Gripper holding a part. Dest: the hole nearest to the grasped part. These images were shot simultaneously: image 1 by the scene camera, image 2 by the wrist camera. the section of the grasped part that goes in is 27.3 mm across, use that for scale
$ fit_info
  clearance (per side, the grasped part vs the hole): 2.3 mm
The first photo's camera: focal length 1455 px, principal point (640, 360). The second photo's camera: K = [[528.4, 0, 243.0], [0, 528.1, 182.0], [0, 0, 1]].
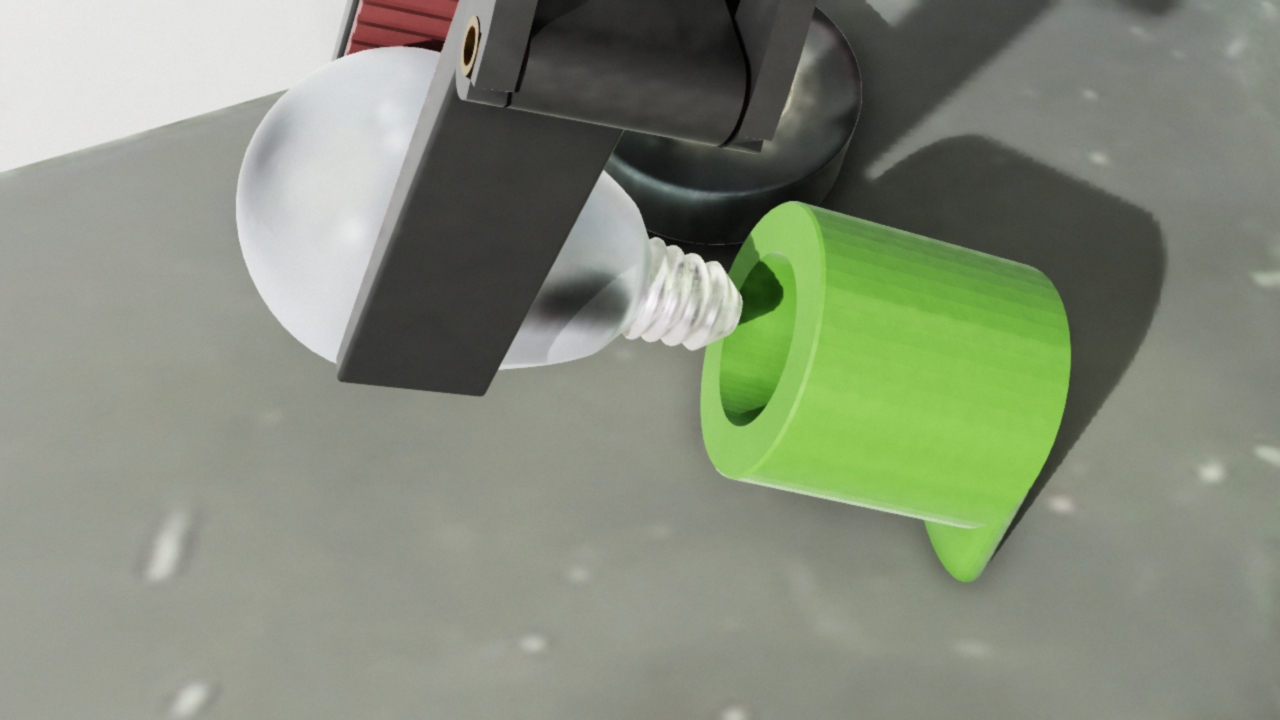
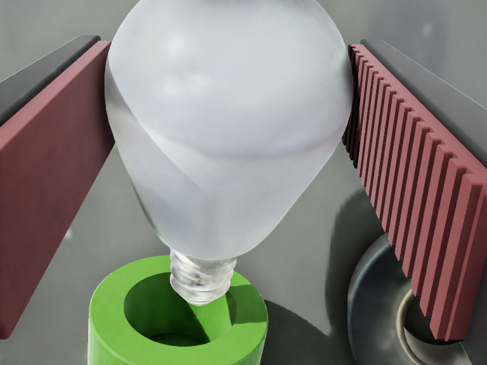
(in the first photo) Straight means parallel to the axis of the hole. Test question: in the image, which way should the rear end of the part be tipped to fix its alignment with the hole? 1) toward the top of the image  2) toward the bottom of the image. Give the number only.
2
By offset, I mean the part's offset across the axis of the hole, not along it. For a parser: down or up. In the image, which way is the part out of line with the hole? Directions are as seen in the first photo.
up
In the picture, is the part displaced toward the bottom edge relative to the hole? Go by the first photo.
No
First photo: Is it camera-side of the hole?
No.
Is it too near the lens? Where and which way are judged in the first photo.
No
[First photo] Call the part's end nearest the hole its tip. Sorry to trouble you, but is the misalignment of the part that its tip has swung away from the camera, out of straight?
Yes
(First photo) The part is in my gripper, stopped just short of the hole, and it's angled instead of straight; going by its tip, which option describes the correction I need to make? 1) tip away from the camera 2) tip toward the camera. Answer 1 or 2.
2
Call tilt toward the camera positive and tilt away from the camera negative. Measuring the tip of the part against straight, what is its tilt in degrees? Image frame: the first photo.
-3°
